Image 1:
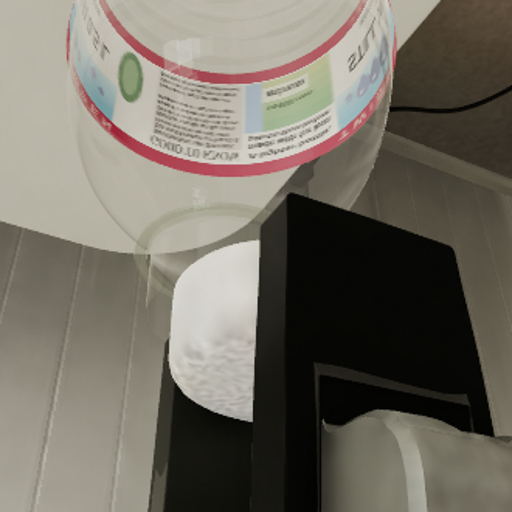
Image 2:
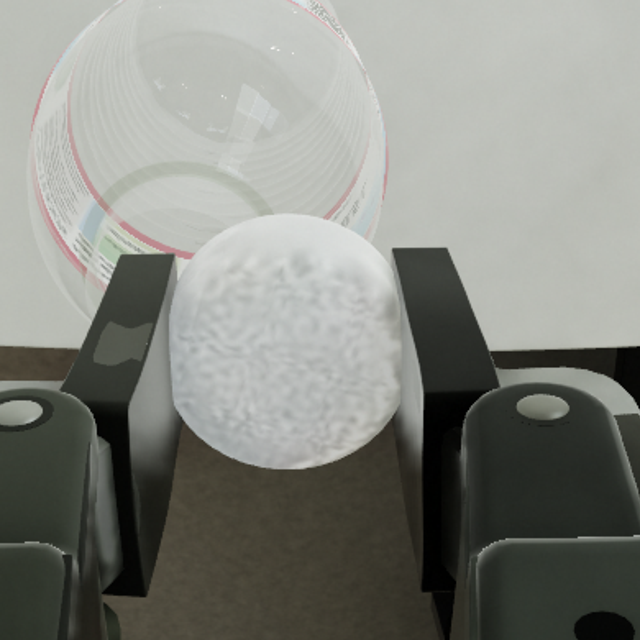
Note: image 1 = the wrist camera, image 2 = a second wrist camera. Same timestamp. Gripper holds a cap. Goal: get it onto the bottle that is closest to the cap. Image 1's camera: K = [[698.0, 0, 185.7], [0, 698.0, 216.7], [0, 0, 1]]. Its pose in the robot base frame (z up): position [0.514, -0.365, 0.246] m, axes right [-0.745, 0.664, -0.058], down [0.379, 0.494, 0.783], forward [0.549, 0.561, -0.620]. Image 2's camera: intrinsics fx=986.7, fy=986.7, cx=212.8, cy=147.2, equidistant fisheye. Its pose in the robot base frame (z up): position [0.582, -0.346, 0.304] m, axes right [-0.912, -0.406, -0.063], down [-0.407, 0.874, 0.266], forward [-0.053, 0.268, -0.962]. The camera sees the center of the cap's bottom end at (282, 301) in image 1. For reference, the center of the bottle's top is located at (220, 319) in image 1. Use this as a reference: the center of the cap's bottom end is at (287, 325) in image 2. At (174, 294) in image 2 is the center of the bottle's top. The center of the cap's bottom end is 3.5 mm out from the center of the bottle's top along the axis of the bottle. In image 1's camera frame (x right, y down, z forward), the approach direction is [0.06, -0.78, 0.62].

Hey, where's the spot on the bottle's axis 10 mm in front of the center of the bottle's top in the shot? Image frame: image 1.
(218, 382)
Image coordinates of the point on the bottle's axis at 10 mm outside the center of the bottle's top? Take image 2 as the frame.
(166, 329)
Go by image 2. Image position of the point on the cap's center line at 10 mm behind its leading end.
(286, 362)
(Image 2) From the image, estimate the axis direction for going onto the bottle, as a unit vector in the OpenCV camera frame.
[0.06, -0.27, 0.96]
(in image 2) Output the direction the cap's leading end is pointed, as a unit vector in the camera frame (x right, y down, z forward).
[0.08, -0.24, 0.97]
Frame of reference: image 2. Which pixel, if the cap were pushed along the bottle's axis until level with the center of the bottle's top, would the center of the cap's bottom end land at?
(287, 313)
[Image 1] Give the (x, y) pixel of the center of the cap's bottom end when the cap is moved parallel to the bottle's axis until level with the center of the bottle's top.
(281, 278)
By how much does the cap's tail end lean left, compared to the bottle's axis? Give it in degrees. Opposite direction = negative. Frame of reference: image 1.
2
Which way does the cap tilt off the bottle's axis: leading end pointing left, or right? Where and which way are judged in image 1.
right
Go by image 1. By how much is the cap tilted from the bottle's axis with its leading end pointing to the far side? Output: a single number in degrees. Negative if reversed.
0
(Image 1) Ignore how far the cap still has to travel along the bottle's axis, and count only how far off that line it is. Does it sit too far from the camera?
No.
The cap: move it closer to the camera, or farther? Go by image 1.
Farther
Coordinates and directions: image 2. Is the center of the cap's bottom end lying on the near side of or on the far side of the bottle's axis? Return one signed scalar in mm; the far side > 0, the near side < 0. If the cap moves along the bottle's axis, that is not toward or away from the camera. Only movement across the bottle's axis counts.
1
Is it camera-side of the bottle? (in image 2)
No.
